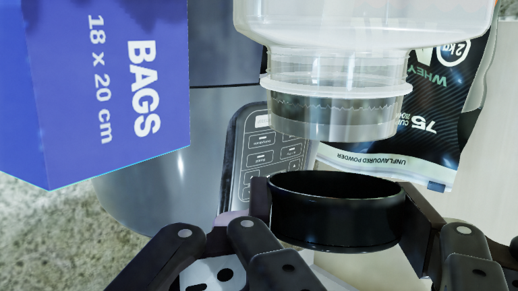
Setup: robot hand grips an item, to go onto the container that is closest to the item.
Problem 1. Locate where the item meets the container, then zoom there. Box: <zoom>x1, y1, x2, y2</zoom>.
<zoom>220, 1, 510, 291</zoom>
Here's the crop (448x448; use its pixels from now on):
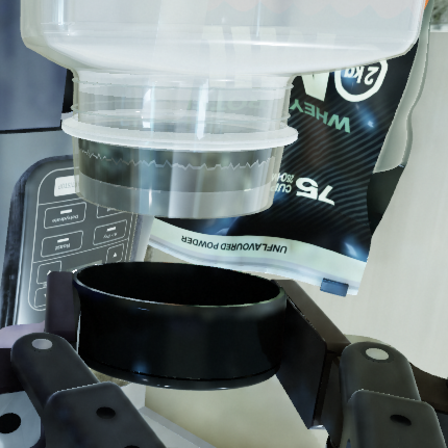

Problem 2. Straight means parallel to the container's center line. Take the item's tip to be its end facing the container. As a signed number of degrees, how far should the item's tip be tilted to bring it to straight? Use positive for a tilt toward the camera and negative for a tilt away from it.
+9.2°

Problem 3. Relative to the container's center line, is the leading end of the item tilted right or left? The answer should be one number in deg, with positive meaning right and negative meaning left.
-0.8

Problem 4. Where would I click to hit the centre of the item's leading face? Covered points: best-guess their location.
(175, 280)

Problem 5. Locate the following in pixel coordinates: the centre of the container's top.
(171, 193)

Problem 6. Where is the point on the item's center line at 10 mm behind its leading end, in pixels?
(173, 317)

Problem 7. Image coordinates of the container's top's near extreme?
(168, 218)

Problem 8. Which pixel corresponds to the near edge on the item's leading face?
(174, 305)

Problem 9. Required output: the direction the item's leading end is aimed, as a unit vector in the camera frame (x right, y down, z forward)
[0.04, -0.99, -0.12]

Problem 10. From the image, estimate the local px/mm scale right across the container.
4.0

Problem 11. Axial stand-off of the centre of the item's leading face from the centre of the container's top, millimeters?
23.1 mm

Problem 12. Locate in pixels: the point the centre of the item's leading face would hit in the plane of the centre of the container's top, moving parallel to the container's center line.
(182, 194)

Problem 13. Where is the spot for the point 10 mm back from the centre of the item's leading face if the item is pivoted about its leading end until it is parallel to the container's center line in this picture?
(172, 315)

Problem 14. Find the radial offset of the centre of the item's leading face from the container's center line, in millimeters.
2.7
